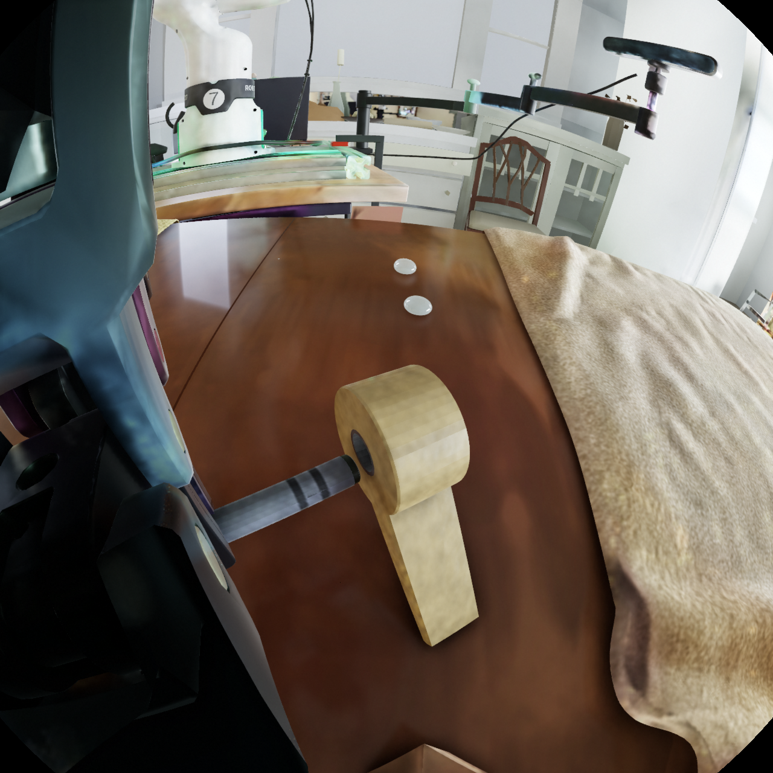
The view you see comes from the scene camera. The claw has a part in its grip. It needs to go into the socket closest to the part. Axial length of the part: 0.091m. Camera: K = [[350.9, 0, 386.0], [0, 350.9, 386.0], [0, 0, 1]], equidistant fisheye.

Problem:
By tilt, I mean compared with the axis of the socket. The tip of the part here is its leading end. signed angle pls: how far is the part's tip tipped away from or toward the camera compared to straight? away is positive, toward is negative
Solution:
+5°
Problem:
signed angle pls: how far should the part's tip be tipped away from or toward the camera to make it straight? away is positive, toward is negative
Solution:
-5°
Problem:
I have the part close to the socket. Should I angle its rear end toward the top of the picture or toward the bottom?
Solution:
Top
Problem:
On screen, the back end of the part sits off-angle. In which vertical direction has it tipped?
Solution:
Down
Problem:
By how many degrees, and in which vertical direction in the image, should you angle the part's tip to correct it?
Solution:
3° down
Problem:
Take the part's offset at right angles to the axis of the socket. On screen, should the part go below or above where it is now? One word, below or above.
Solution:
above
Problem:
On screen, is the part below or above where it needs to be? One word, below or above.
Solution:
below
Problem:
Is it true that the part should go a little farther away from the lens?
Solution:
No
